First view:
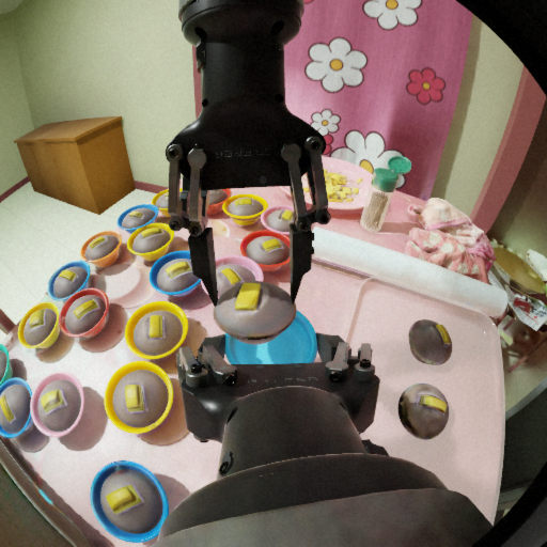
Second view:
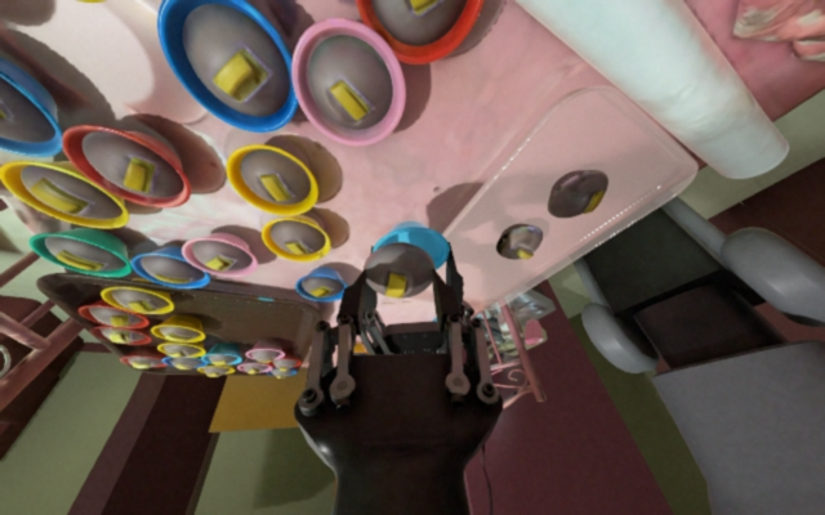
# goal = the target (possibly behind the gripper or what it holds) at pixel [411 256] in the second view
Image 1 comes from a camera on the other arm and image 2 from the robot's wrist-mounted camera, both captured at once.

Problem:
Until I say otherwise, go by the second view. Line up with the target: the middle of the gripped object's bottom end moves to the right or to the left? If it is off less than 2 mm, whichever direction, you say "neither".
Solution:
Right
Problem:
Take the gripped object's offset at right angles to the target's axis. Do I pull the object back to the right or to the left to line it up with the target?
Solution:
right
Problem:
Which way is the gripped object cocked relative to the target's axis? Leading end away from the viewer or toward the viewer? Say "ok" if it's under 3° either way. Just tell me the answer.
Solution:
Away
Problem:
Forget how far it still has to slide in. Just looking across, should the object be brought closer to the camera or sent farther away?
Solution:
farther away
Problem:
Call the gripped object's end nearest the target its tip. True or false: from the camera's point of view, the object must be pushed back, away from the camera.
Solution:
True
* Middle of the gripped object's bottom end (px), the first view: (256, 325)
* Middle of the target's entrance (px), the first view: (271, 339)
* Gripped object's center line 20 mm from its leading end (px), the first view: (254, 306)
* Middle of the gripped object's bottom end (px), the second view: (400, 259)
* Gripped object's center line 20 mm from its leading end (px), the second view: (400, 274)
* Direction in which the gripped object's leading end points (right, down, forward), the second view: [-0.04, -0.63, 0.78]
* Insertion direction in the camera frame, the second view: [-0.09, -0.78, 0.62]
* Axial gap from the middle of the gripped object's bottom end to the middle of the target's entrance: 9.3 mm
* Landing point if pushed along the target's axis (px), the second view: (399, 251)
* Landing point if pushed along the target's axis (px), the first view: (256, 332)
